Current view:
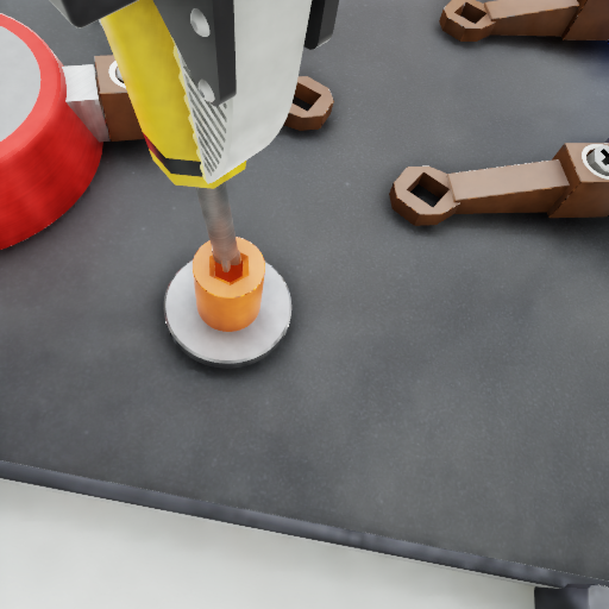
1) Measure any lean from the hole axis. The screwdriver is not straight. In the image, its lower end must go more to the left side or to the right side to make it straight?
left

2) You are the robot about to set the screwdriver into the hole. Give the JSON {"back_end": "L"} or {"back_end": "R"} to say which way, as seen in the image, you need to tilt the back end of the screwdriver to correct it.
{"back_end": "R"}

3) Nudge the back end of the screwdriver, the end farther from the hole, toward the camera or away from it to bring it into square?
Away from it

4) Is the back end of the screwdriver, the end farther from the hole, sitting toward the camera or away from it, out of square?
Toward the camera

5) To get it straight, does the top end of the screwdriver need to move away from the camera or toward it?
Away
